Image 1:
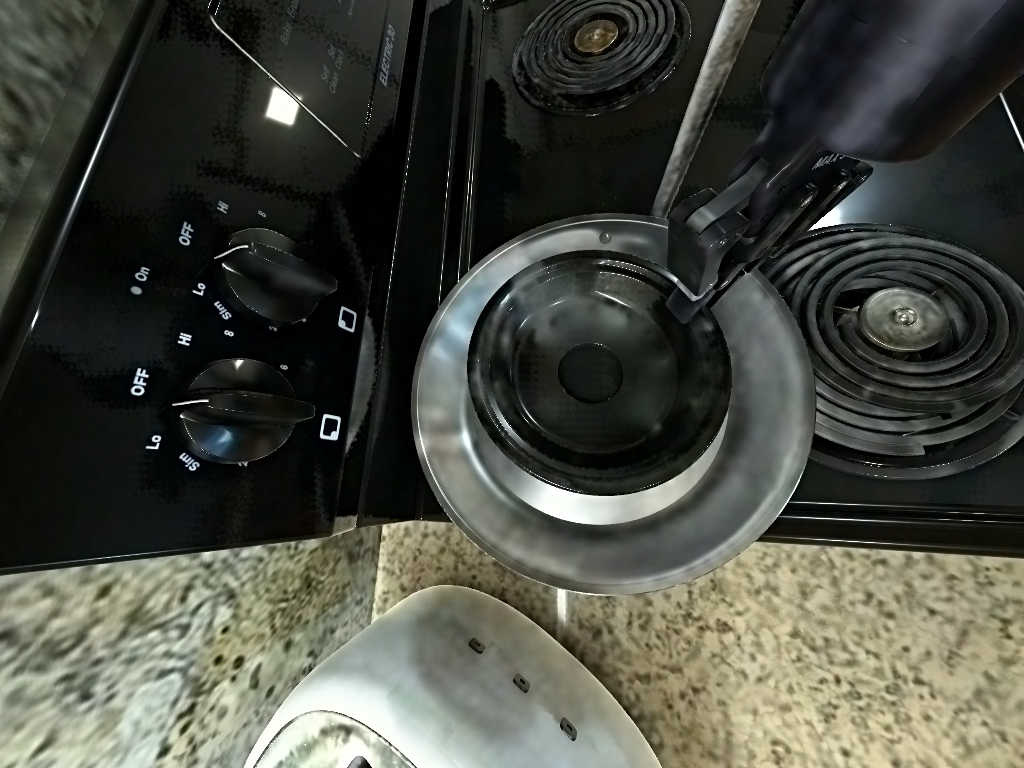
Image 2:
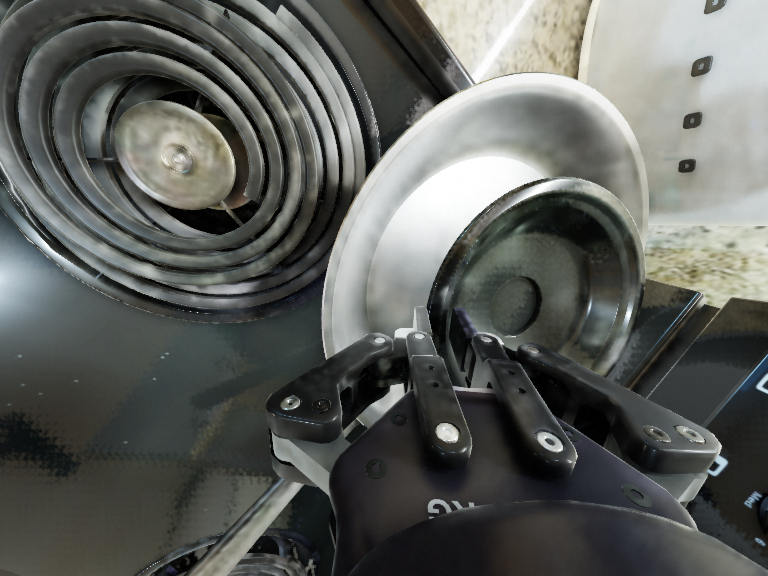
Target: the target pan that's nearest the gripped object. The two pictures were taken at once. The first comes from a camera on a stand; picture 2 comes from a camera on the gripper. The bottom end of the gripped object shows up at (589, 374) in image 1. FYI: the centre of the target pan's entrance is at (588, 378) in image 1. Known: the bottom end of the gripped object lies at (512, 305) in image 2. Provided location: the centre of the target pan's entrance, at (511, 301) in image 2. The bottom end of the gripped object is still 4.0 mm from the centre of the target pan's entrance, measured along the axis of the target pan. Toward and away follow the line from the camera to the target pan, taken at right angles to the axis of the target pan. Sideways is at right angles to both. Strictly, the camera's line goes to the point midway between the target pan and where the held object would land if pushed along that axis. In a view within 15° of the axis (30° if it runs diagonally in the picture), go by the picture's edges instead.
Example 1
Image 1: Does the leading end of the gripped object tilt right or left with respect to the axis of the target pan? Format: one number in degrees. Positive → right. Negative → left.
-7
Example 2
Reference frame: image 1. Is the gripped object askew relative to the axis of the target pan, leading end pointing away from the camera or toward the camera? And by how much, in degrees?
away, 2°
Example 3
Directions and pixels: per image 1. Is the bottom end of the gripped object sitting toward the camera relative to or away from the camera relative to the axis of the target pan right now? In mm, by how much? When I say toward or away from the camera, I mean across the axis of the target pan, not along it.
away, 2.1 mm
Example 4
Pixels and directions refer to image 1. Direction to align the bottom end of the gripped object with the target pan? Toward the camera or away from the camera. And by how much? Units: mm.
toward, 2.1 mm
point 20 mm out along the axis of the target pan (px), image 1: (586, 371)
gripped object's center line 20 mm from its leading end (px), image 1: (591, 367)
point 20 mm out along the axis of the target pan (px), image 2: (531, 311)
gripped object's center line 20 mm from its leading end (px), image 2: (530, 313)
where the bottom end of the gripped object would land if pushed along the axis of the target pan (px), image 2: (508, 303)
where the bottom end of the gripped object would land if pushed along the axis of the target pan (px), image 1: (590, 375)
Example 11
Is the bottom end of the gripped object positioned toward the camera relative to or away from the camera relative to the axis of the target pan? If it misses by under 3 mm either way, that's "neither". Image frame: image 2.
neither
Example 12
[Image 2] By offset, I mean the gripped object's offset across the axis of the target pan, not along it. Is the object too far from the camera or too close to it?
Too close to the camera, by 1.8 mm.
